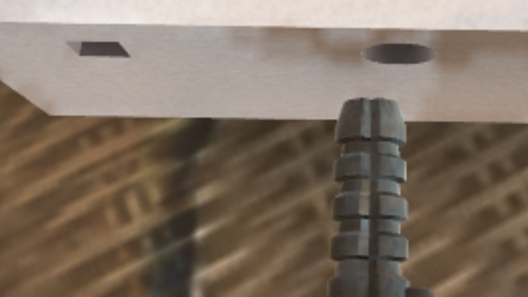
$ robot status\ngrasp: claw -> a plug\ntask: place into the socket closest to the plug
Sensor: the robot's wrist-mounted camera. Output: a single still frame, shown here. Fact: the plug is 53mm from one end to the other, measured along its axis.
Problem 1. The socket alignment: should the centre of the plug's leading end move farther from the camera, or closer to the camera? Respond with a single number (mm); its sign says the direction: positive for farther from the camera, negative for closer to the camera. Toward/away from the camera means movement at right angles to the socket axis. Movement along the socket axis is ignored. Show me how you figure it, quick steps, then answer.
Leading end at [371, 102], socket at [399, 54]
Gap along the axis ≈ 7.2 mm
Pushed straight in, it lands at [372, 47]
Its miss has a component of 6.2 px closer to the camera
Scale that way ≈ 2.15 px/mm
Offset = 6.2 / 2.15 = 2.9 mm
So: 2.9
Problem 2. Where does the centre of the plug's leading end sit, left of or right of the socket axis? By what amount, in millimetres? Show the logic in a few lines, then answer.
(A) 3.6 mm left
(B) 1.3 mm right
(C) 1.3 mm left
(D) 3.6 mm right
Leading end at [371, 102], socket at [399, 54]
Gap along the axis ≈ 7.2 mm
Pushed straight in, it lands at [372, 47]
Its miss has a component of 27.0 px left
Scale that way ≈ 7.56 px/mm
Offset = 27.0 / 7.56 = 3.6 mm
So: A
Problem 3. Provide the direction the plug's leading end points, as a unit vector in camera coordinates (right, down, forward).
[0.01, -0.91, 0.41]
